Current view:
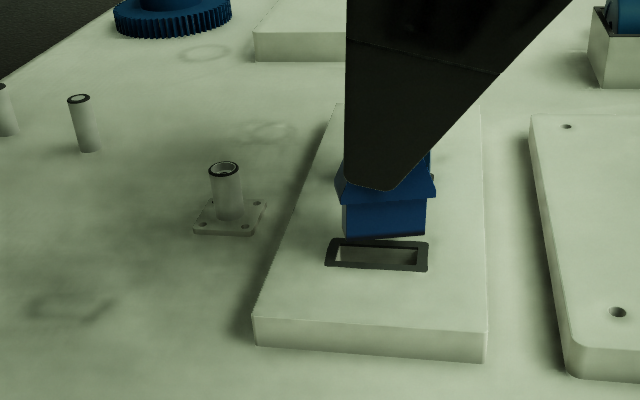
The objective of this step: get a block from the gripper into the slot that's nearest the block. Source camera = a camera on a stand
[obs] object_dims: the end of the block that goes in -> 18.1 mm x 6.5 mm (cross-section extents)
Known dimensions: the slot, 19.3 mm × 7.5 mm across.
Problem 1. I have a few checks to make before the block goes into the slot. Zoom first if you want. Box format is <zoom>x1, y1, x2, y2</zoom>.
<zoom>290, 130, 480, 320</zoom>
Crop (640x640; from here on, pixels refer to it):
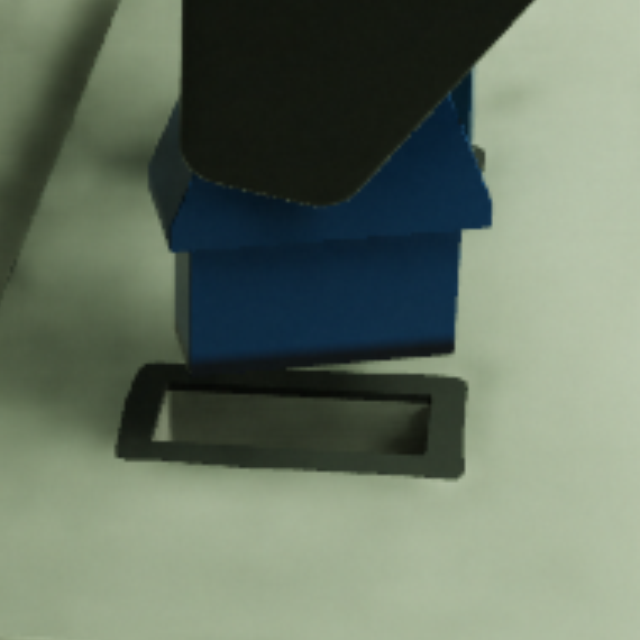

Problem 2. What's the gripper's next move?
Tilt the block's tail end 2 degrees to the left and 3 degrees toward the viewer, pivoting on its leading end. Roll it 18 degrees clockwise, as seen from its tail end. Move the block 2 mm to the left and 1 mm away from the viewer. Then guide it straight in.

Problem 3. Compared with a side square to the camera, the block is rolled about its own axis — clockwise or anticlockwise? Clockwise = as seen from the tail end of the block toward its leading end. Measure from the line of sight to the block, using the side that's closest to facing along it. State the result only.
Anticlockwise

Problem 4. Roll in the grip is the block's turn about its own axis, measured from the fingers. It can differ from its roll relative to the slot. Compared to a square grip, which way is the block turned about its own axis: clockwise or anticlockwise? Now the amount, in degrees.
Anticlockwise, 13 degrees
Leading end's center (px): (312, 341)
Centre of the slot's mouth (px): (292, 417)
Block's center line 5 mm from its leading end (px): (314, 277)
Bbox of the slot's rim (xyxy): [148, 380, 433, 457]
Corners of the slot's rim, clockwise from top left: (165, 380), (433, 394), (426, 457), (148, 441)
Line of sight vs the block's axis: 60 degrees
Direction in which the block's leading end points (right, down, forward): [0.02, 0.89, 0.47]
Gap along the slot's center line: 7 mm
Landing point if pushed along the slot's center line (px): (314, 425)
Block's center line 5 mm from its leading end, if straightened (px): (311, 279)
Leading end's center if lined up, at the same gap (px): (290, 334)
